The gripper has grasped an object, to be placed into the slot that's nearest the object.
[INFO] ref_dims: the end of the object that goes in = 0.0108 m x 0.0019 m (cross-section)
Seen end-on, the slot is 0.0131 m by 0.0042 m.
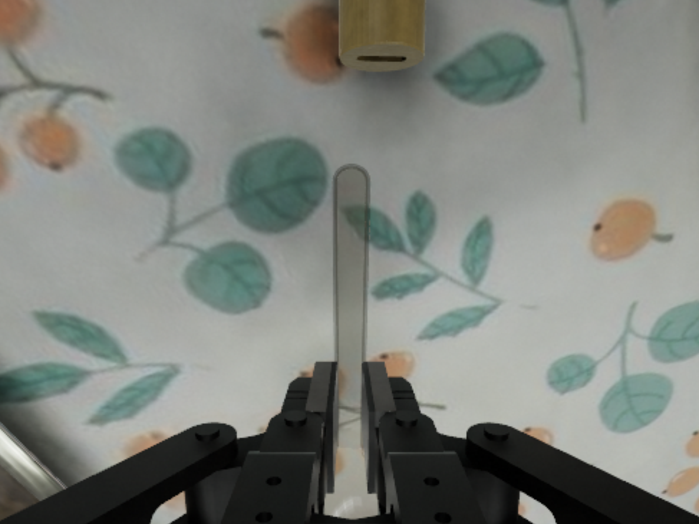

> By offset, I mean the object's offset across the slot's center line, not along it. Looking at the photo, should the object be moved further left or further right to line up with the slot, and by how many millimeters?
Further right, 8 mm
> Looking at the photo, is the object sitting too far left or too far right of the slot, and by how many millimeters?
Too far left, 8 mm
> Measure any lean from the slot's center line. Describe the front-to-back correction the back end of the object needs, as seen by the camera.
Leaning toward the camera
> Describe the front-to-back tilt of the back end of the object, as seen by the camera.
Leaning away from the camera
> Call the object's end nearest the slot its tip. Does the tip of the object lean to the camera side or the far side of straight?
It leans to the camera side, by 5°.
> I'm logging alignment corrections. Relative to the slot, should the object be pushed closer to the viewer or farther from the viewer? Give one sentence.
It should be pushed closer to the viewer.
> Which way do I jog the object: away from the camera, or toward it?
toward
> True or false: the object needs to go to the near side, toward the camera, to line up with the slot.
True
